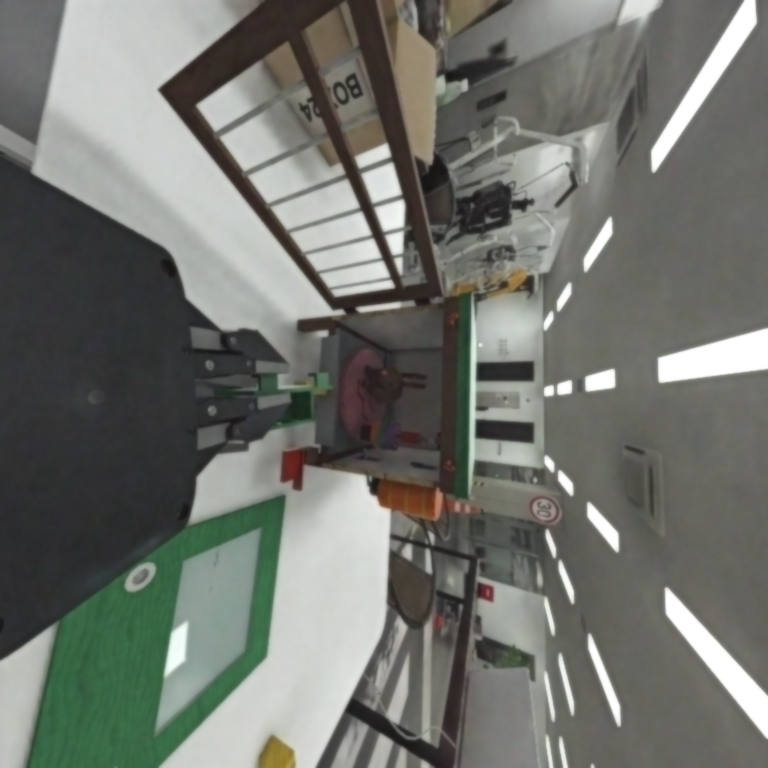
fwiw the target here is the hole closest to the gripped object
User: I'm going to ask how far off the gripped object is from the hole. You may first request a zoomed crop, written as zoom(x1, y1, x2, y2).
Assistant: zoom(60, 270, 340, 550)
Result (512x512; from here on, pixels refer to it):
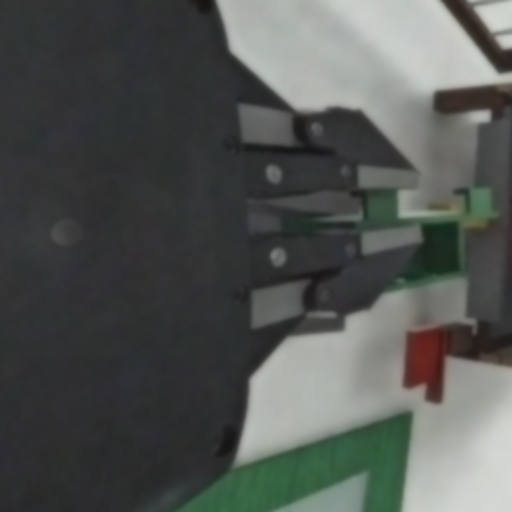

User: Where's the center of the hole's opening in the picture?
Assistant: [250, 246]

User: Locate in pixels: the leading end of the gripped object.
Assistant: [362, 249]

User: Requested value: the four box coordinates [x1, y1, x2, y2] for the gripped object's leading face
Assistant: [279, 211, 425, 299]

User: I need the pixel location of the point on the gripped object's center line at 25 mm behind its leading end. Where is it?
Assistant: [395, 252]

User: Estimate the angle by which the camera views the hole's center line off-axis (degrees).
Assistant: 30

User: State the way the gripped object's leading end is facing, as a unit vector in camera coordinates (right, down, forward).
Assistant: [-0.83, 0.01, 0.55]

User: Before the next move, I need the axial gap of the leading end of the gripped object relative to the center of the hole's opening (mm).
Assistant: 27.8

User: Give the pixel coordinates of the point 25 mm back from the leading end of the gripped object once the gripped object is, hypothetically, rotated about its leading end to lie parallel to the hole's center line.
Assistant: [404, 252]

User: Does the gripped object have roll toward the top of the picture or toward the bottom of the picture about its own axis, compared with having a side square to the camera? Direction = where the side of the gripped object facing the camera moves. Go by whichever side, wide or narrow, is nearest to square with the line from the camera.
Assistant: Down

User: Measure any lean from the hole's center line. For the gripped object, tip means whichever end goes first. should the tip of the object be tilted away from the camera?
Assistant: no

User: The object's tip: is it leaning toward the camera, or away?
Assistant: away

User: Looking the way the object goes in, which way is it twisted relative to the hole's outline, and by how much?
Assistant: Counterclockwise, 11°

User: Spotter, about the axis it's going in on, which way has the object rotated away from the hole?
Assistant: Counterclockwise

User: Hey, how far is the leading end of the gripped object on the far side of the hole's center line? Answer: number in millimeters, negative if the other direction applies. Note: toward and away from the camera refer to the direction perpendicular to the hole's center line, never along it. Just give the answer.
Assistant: 30.2

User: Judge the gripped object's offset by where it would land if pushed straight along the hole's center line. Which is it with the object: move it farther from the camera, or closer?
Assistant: Move it closer to the camera, 30.2 mm.
